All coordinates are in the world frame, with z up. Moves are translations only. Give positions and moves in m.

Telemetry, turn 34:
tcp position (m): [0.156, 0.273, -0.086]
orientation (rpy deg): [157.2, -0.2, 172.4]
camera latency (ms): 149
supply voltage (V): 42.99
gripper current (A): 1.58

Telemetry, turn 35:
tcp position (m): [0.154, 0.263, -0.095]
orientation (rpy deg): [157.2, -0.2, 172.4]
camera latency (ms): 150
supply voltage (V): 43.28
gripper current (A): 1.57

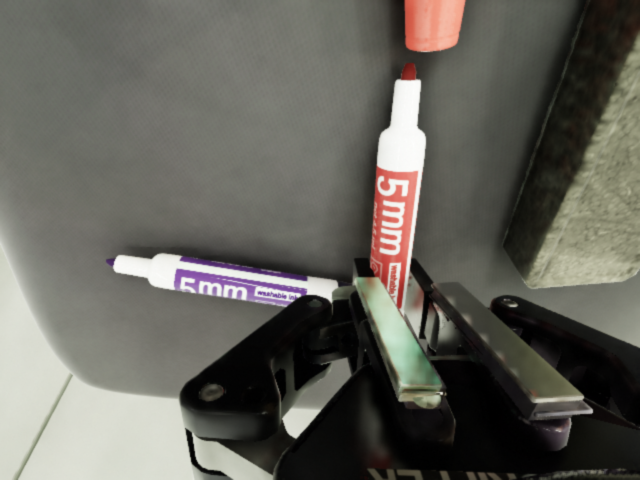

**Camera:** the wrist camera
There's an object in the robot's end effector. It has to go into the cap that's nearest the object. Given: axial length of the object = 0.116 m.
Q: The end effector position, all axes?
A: [0.154, 0.263, -0.095]
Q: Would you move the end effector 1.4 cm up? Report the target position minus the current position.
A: [0.000, 0.000, 0.014]
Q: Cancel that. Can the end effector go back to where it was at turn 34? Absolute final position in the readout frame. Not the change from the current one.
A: [0.156, 0.273, -0.086]
